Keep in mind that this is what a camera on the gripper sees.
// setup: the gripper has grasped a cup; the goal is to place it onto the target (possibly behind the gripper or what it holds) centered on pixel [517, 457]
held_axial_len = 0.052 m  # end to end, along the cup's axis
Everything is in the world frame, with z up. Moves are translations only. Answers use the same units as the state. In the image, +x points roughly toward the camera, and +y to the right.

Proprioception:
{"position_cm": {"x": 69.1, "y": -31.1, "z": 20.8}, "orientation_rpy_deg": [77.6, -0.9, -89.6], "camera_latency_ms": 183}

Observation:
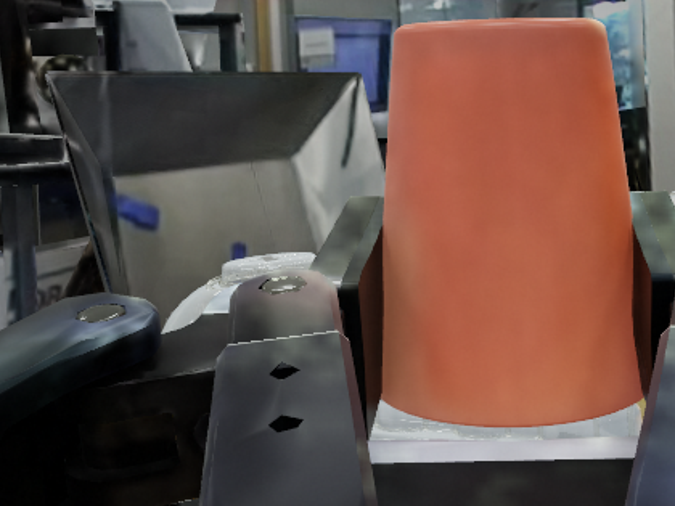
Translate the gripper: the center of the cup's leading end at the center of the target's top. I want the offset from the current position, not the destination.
{"x": 0.2, "y": 0.0, "z": -1.0}
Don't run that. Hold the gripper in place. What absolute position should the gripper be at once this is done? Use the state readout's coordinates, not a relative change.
{"x": 69.1, "y": -31.1, "z": 20.8}
